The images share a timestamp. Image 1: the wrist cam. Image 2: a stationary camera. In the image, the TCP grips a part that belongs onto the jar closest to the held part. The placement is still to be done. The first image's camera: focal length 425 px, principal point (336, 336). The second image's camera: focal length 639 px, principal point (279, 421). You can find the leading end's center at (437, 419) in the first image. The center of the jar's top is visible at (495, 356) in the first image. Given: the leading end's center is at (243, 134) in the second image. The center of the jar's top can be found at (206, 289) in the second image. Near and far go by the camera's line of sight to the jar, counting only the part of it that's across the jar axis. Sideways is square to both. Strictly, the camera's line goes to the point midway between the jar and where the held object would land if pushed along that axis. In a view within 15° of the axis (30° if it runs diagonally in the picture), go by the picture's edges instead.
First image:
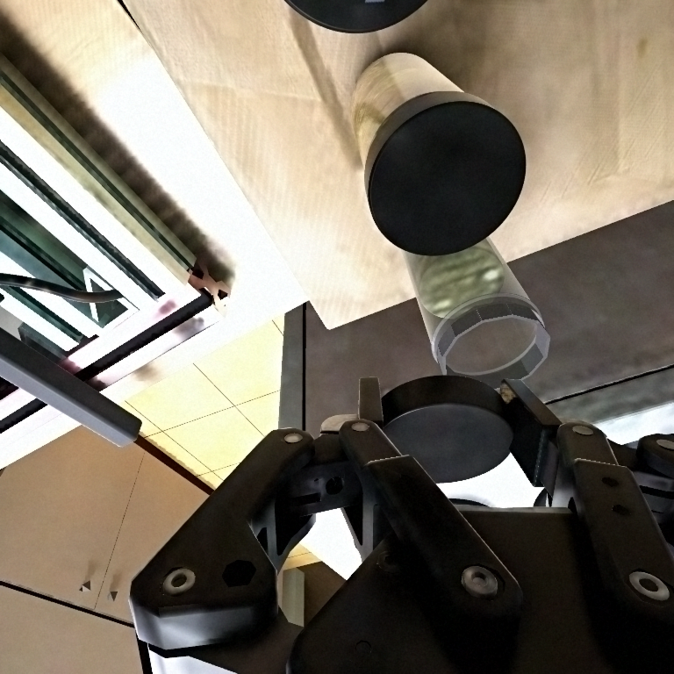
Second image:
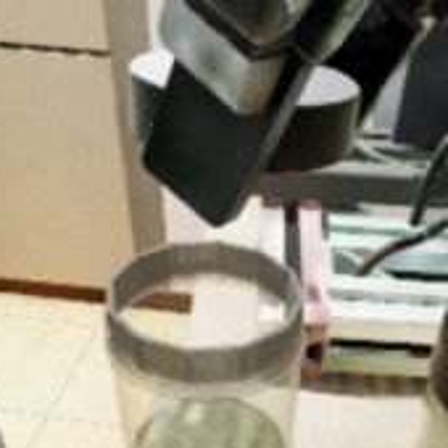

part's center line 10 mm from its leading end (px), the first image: (441, 442)
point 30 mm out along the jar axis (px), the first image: (522, 415)
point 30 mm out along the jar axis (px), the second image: (203, 155)
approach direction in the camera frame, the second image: [-0.06, 0.71, 0.71]
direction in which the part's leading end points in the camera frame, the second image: [-0.10, 0.76, 0.64]
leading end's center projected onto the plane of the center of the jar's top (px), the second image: (241, 228)
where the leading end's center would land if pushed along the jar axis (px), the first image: (424, 375)
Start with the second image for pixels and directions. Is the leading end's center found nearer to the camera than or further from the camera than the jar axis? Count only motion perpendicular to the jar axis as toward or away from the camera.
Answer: further
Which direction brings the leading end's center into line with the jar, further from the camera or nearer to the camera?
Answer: nearer
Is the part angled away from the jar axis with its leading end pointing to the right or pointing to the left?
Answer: left
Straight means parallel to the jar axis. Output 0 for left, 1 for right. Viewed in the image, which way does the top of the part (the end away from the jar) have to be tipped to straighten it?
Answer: 0
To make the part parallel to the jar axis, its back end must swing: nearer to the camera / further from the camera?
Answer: nearer
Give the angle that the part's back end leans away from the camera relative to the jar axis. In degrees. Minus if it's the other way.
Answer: +5
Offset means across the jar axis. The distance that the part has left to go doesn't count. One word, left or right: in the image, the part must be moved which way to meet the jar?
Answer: left
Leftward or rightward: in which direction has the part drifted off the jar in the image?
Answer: Rightward
